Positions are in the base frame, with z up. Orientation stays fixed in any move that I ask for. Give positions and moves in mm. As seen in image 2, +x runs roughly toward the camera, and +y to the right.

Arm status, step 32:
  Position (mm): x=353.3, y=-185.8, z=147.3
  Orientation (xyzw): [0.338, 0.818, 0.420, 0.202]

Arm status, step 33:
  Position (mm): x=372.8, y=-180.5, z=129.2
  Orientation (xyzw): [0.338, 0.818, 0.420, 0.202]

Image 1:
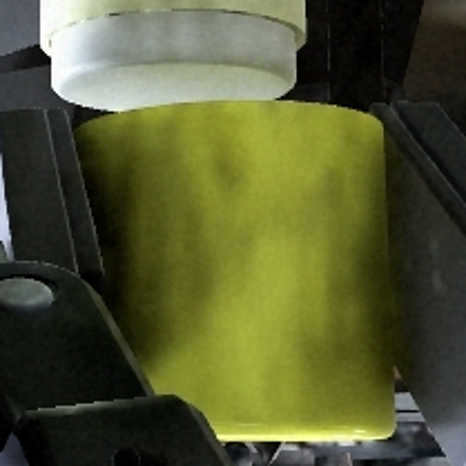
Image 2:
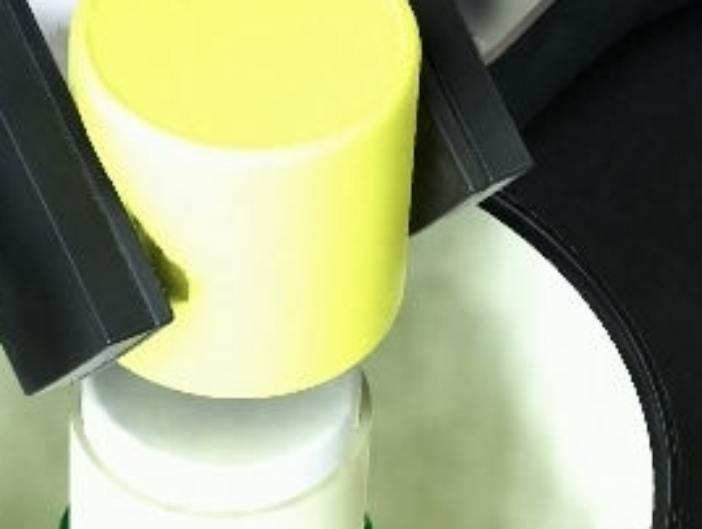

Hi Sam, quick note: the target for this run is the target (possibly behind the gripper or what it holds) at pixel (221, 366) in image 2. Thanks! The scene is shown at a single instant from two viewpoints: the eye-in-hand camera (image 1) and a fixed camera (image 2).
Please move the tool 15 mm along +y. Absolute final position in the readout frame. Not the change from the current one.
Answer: x=372.8, y=-165.5, z=129.2
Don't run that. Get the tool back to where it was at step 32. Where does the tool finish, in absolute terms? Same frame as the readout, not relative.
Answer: x=353.3, y=-185.8, z=147.3
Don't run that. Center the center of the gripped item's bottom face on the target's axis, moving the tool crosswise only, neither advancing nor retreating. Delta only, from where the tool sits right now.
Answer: x=6.6, y=0.1, z=0.0
